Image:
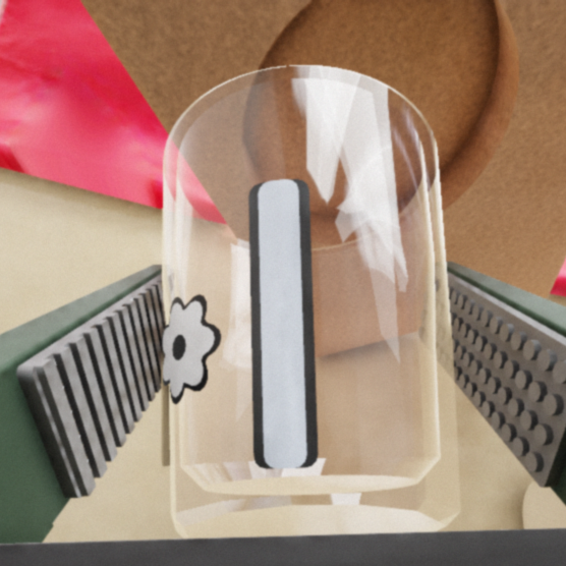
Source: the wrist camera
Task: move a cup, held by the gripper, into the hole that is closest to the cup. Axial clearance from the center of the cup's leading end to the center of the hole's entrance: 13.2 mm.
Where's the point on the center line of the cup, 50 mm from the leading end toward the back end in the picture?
(307, 372)

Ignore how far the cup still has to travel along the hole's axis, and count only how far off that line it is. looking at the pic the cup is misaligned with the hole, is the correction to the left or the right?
to the right

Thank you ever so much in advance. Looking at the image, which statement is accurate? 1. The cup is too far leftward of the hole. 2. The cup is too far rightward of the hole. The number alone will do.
1

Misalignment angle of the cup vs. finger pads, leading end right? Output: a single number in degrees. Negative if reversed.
-1

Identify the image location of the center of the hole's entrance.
(375, 147)

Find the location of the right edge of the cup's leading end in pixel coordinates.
(437, 162)

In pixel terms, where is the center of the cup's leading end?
(301, 188)

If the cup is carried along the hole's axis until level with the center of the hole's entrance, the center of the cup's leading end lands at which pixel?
(295, 154)

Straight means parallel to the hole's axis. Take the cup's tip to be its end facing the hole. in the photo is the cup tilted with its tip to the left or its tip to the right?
right

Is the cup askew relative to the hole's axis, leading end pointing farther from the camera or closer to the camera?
closer

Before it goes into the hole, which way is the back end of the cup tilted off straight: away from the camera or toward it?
The back end is tilted 13° away from the camera.
